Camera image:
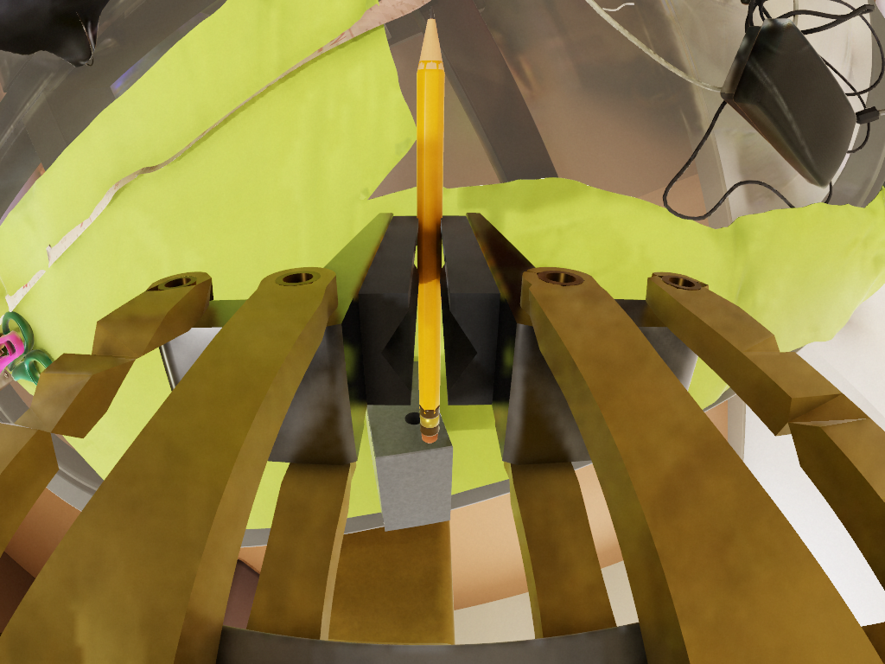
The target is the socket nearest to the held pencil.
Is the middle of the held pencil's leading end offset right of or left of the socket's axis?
right
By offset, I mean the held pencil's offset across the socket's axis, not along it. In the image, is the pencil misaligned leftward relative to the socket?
No
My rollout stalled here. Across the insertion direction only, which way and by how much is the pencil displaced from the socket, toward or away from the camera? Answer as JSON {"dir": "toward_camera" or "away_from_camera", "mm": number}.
{"dir": "toward_camera", "mm": 21.7}
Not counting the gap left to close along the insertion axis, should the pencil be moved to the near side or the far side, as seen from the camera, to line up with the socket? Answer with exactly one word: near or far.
far
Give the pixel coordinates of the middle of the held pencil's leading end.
[429, 439]
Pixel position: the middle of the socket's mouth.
[414, 418]
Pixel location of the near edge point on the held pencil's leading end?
[429, 445]
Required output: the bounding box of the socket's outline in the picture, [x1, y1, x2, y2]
[404, 412, 423, 424]
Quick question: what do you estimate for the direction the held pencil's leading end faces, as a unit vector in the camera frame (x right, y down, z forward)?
[-0.01, 0.87, 0.50]
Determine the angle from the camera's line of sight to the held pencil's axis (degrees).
45.8°
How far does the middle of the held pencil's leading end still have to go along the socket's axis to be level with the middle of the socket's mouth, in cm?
0.74 cm
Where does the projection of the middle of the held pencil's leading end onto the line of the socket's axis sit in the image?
[413, 405]
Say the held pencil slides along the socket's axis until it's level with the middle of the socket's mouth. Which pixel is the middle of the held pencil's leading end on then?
[429, 453]
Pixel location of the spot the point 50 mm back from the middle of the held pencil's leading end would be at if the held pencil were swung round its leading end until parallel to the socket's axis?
[428, 325]
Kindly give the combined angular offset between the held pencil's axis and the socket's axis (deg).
0.8°
